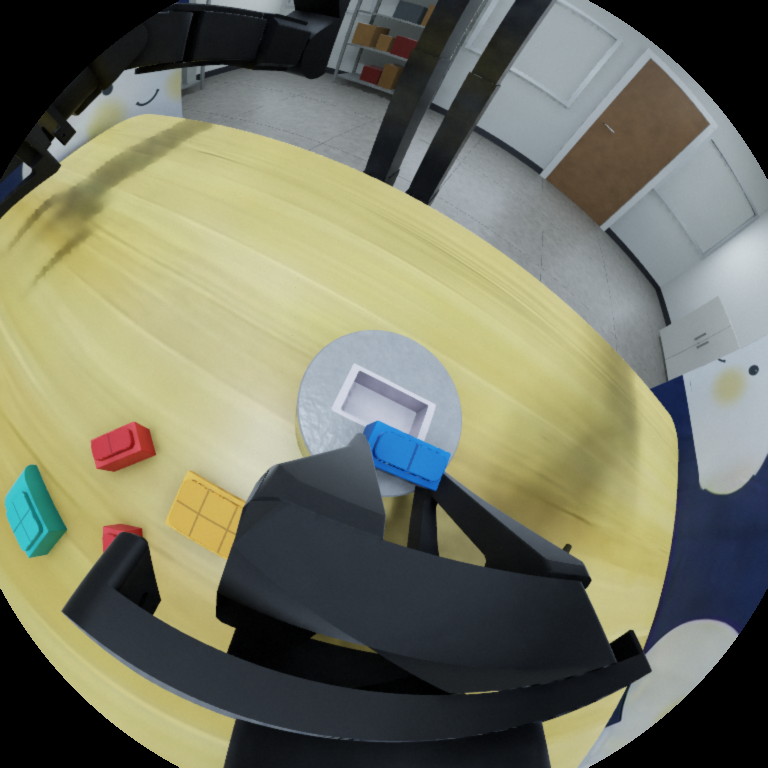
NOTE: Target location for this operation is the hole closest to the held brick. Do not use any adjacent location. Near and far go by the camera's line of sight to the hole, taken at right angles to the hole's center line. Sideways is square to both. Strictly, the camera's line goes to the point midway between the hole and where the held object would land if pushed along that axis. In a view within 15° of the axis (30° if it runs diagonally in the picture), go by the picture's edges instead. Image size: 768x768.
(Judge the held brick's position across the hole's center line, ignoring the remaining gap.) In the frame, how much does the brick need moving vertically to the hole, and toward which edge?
19.9 mm, toward the top edge

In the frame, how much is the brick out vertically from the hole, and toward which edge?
19.9 mm, toward the bottom edge

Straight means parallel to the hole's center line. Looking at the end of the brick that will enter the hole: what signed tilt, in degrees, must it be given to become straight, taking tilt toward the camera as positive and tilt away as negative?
6°

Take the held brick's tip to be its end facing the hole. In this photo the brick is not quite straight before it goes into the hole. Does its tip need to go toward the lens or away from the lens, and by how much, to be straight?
Toward the lens, 6°

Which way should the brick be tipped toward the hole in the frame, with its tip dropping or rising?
dropping

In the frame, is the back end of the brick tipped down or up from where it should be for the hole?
down

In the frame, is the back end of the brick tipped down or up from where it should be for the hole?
down

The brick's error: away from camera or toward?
Toward the camera.
